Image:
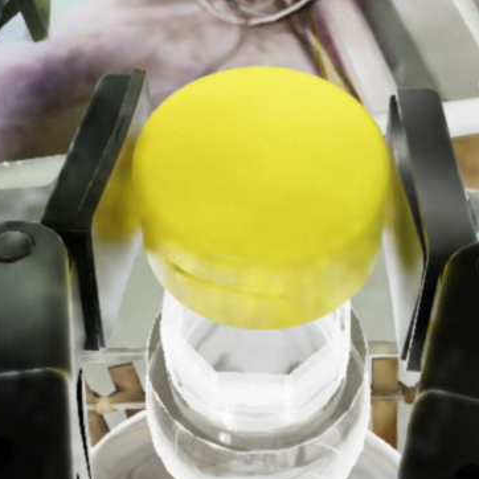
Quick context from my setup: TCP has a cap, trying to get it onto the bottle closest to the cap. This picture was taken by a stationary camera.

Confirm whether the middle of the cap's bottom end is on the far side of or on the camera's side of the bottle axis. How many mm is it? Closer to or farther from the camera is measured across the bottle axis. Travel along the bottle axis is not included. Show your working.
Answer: Bottom at (261,226), bottle at (256,297)
Gap along the axis ≈ 7.0 mm
Pushed straight on, it lands at (261,254)
Its miss has a component of 43.0 px away from the camera
Scale that way ≈ 5.65 px/mm
Offset = 43.0 / 5.65 = 7.6 mm
=> 7.6 mm to the far side
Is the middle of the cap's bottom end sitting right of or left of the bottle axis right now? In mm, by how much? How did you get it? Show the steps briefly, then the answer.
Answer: Bottom at (261,226), bottle at (256,297)
Gap along the axis ≈ 7.0 mm
Pushed straight on, it lands at (261,254)
Its miss has a component of 4.8 px right
Scale that way ≈ 6.77 px/mm
Offset = 4.8 / 6.77 = 0.7 mm
=> 0.7 mm right
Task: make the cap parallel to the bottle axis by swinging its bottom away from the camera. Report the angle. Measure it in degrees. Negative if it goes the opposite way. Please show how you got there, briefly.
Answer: Bottom at (261,226)
10 mm back along its center line: (261,184)
If it were straight, that would be at (262,183)
The difference has a component of 1.0 px towards the camera
At about 5.7 px/mm, that's 1.0 / 5.7 = 0.2 mm
Its top leans asin(0.2 / 10) = 1° that way, so its bottom points away from the camera
=> -1
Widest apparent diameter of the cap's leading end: 238 px
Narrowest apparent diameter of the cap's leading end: 194 px
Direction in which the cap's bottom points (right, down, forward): [0.03, 0.60, 0.80]
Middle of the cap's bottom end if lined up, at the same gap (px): (256,270)
